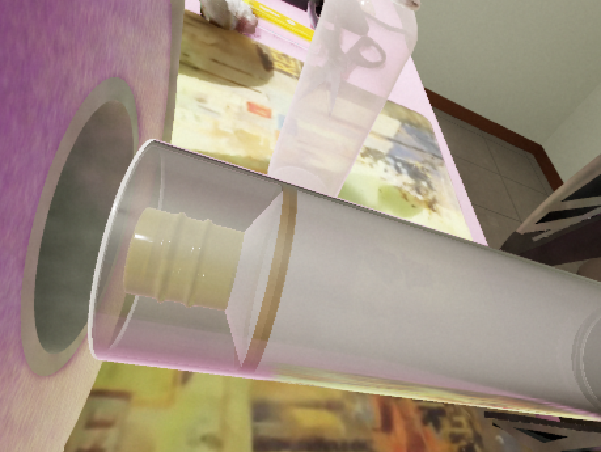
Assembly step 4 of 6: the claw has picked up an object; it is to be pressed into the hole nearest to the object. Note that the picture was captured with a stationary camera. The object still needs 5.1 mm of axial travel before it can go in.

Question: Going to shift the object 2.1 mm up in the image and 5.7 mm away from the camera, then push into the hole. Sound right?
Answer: No. That move goes the wrong way. Move the object 2.1 mm up in the image and 5.7 mm toward the camera. Then slide it straight in.
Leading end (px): [131, 248]
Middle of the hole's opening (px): [95, 228]
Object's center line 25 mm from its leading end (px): [263, 277]
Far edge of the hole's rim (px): [120, 235]
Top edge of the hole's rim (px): [126, 109]
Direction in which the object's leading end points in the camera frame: [-0.90, -0.22, -0.37]
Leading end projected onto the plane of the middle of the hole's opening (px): [100, 241]
